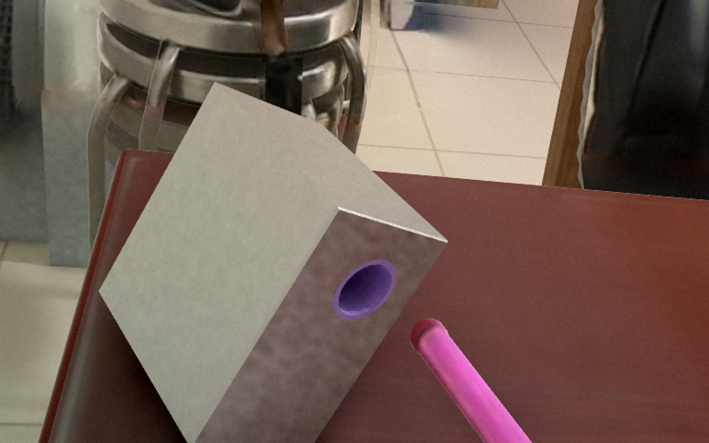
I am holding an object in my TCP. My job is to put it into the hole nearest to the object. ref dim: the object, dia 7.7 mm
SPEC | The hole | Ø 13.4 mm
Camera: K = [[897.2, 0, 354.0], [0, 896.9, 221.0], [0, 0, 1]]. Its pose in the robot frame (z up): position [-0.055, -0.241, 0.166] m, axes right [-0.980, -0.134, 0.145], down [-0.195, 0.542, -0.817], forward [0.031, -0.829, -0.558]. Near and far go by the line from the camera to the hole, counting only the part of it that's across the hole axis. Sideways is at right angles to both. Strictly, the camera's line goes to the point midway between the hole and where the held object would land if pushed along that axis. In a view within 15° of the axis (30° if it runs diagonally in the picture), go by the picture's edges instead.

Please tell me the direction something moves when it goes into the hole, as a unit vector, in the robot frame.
[0.65, -0.76, 0.00]
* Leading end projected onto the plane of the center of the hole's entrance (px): (388, 292)
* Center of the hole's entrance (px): (365, 290)
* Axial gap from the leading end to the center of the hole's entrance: 12.8 mm
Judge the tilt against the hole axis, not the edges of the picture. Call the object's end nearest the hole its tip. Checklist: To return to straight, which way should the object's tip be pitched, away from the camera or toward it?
The tip should be pitched 2° away from the camera.
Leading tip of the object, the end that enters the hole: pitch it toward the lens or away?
Away
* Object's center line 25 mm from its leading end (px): (489, 418)
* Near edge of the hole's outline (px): (351, 276)
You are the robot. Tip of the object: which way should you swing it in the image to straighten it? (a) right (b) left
b
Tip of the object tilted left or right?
Right
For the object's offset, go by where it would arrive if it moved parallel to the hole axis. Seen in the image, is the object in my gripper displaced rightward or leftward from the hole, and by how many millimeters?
Rightward, 3.3 mm
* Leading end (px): (421, 328)
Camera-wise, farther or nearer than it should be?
Farther
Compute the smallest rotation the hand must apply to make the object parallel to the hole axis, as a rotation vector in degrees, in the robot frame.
[4, 3, 3]
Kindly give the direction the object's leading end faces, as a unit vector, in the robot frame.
[0.60, -0.79, 0.08]
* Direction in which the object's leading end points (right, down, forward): [-0.47, -0.62, 0.63]
